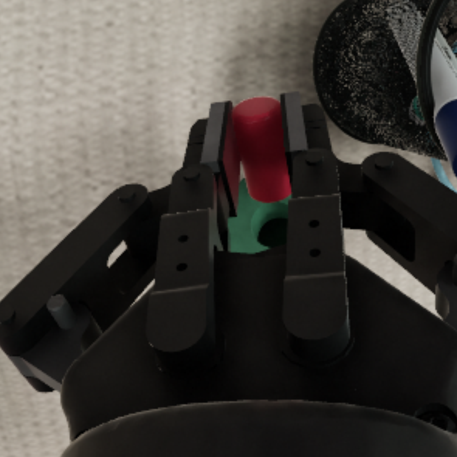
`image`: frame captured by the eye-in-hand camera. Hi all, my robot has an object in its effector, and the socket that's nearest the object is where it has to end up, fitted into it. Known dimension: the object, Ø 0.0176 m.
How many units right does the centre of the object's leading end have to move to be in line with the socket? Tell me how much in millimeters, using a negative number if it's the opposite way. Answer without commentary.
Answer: -3.2
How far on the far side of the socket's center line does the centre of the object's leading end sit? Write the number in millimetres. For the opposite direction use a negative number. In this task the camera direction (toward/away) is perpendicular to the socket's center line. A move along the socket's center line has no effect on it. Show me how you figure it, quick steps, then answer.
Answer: Leading end at (272, 190), socket at (274, 224)
Gap along the axis ≈ 13.4 mm
Pushed straight in, it lands at (276, 202)
Its miss has a component of 20.9 px away from the camera
Scale that way ≈ 2.45 px/mm
Offset = 20.9 / 2.45 = 8.5 mm
Final answer: +8.5
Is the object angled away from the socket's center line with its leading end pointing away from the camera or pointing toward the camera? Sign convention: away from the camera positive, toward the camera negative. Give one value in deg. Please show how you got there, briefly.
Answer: Leading end at (272, 190)
30 mm back along its center line: (257, 118)
If it were straight, that would be at (262, 158)
The difference has a component of 46.5 px away from the camera
At about 2.72 px/mm, that's 46.5 / 2.72 = 17.1 mm
Its back end leans asin(17.1 / 30) = 35° that way, so its leading end points toward the camera
Final answer: -35
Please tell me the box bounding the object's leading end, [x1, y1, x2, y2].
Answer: [249, 177, 295, 204]
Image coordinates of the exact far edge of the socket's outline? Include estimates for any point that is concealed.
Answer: (267, 202)
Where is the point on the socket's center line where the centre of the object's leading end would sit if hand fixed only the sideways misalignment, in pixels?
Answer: (270, 214)
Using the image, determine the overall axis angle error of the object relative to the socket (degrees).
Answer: 35°
